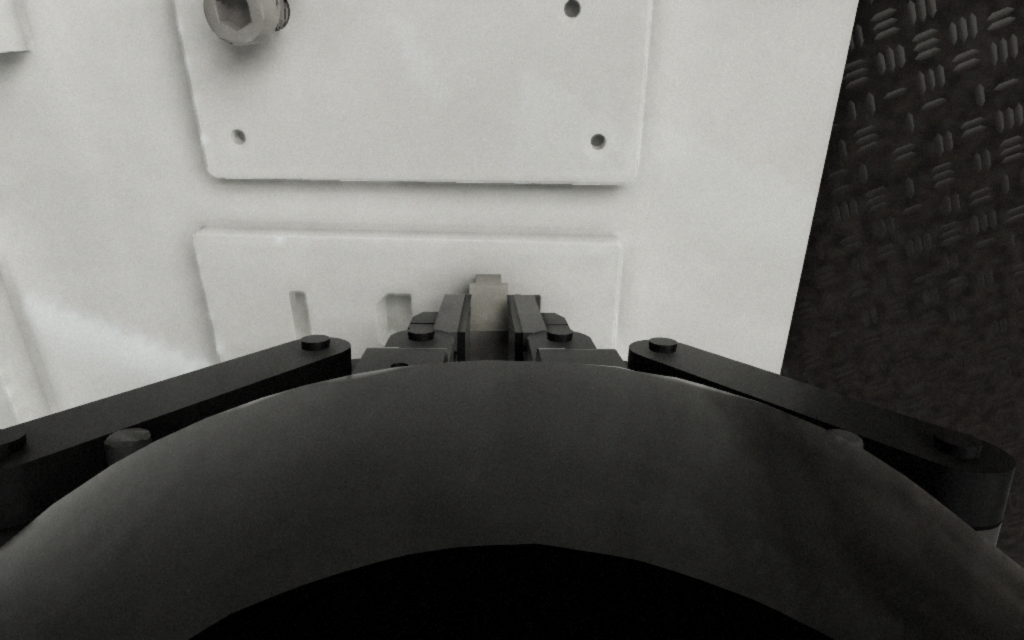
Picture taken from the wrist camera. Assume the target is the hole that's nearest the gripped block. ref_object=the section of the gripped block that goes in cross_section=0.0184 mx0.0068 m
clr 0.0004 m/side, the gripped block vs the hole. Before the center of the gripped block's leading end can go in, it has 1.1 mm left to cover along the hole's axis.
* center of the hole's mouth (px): (526, 326)
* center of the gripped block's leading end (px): (488, 305)
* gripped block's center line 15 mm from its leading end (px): (488, 329)
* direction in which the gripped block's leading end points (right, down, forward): [-0.04, -0.43, 0.90]
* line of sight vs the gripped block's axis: 24 degrees
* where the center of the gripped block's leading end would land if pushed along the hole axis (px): (488, 303)

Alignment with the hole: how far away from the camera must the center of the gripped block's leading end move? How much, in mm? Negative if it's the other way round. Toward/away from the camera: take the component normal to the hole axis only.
5

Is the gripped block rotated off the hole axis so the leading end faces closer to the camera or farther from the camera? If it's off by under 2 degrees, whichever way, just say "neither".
neither

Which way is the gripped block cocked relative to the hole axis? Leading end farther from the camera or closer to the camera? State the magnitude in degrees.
1 degree farther

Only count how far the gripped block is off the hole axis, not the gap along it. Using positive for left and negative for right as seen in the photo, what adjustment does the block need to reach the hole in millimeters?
-11 mm

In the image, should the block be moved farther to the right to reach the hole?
Yes

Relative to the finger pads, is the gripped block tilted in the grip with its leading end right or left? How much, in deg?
0 degrees
